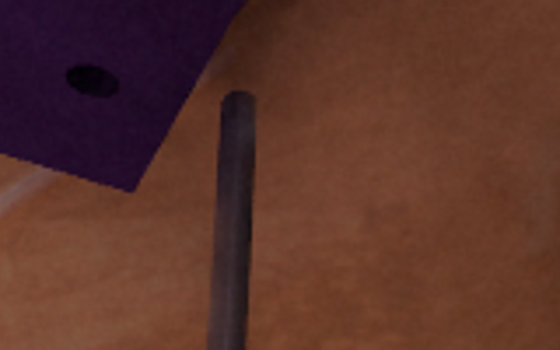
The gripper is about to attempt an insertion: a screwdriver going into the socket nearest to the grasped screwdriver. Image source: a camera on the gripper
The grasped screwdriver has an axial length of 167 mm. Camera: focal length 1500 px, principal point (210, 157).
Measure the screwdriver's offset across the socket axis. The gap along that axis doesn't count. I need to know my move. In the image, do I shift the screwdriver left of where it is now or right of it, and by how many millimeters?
Left of it, 19.2 mm
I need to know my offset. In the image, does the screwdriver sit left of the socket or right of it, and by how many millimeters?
Right of it, 19.2 mm
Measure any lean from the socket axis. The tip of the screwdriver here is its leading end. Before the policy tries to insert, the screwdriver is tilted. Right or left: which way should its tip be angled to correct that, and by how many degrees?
Right, 7 degrees
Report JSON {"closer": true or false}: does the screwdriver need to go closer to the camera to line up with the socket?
{"closer": false}
